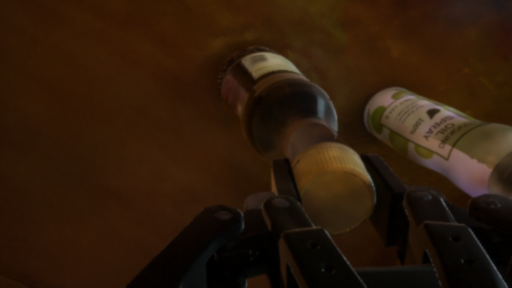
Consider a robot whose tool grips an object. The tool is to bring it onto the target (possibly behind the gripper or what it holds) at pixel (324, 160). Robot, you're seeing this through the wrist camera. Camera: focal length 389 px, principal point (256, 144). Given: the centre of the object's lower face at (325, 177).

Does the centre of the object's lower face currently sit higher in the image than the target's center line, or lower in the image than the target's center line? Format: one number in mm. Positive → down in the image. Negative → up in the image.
2.2

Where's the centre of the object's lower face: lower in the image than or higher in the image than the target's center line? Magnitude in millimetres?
Lower, 2.2 mm

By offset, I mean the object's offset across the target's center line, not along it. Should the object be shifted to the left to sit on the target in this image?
No

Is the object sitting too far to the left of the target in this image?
Yes

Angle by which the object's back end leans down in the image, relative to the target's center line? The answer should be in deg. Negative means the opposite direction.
7

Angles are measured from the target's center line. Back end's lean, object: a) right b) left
b
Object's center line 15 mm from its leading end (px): (332, 197)
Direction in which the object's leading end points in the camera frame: [-0.02, -0.44, 0.90]
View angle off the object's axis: 33°

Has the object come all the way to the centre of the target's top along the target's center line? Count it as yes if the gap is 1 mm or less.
No
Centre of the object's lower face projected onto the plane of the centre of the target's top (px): (314, 165)
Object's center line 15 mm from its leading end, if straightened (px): (338, 192)
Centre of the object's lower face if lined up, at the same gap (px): (335, 172)
